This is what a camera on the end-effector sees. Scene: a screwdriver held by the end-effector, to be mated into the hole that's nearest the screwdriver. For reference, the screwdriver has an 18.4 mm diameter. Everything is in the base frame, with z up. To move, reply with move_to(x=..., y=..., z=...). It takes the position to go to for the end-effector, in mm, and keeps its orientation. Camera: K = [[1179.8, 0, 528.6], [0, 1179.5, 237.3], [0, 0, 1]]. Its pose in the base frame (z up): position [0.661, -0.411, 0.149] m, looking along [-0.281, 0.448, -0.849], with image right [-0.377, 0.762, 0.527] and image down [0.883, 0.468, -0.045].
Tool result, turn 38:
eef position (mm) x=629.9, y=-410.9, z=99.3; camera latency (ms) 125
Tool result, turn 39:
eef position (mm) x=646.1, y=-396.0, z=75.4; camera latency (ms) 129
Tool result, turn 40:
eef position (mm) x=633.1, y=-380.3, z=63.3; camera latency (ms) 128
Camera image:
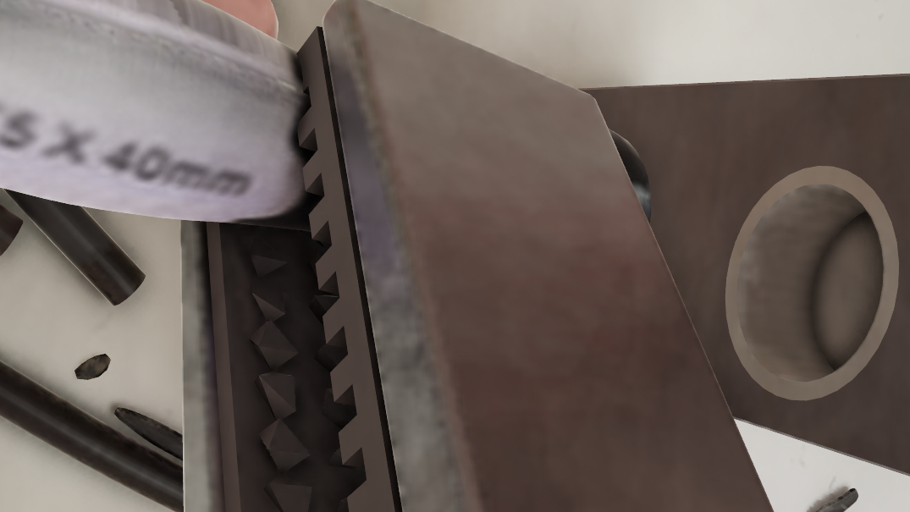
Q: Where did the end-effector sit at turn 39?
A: x=646.1, y=-396.0, z=75.4
